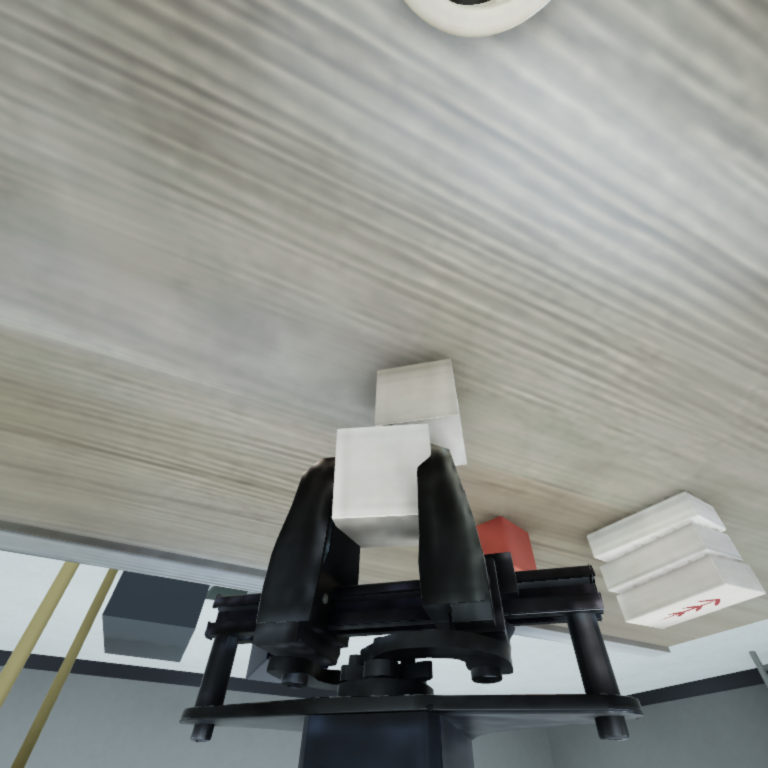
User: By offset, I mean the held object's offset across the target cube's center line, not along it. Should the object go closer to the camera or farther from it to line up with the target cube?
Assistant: Farther
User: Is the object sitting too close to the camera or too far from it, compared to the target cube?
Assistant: Too close
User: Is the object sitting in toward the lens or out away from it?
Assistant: in
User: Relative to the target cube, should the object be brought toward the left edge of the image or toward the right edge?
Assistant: It should be brought toward the right edge.
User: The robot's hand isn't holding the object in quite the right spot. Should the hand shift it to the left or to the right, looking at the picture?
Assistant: It should shift it to the right.
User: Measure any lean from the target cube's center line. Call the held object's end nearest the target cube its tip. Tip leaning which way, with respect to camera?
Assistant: Toward the camera.
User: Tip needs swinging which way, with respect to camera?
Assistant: Away from the camera.
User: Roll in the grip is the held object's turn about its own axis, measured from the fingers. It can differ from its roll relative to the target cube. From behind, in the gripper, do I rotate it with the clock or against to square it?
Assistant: against
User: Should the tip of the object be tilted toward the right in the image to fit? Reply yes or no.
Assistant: yes
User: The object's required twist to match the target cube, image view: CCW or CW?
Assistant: CCW
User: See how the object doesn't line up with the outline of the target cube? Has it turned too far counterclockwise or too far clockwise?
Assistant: clockwise
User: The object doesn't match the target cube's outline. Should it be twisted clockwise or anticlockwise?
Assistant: anticlockwise
